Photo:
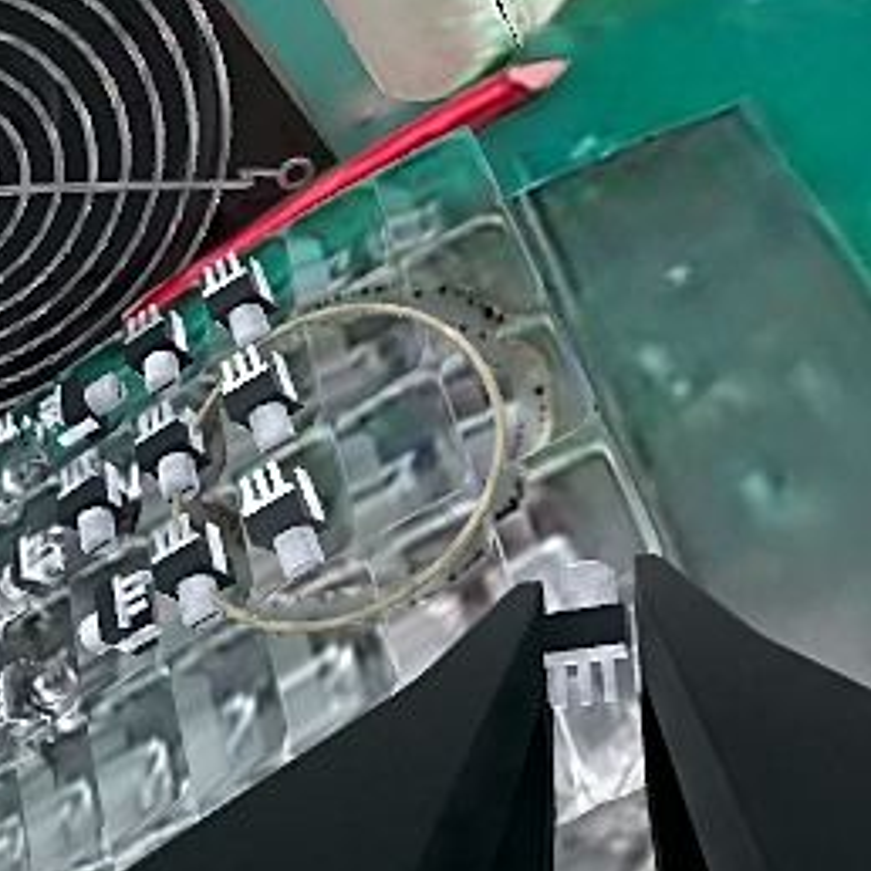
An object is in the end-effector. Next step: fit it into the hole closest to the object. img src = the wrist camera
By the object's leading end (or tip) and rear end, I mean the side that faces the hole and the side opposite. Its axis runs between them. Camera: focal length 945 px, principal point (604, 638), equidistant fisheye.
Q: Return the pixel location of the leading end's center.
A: (602, 653)
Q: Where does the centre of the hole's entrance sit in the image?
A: (632, 682)
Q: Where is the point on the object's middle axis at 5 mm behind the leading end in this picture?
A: (591, 641)
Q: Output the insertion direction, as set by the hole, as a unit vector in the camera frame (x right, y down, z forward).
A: [0.25, 0.26, 0.93]
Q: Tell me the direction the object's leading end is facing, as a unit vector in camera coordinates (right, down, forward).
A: [0.24, 0.29, 0.93]
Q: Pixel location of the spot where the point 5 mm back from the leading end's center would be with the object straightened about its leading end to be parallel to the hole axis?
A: (591, 642)
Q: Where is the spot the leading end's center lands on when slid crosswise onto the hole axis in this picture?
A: (611, 662)
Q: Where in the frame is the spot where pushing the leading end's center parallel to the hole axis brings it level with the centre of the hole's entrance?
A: (623, 674)
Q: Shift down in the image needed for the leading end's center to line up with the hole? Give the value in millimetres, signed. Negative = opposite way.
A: 1
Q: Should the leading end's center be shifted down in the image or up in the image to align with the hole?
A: down
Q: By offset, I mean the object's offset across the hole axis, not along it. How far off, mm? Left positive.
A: 1 mm
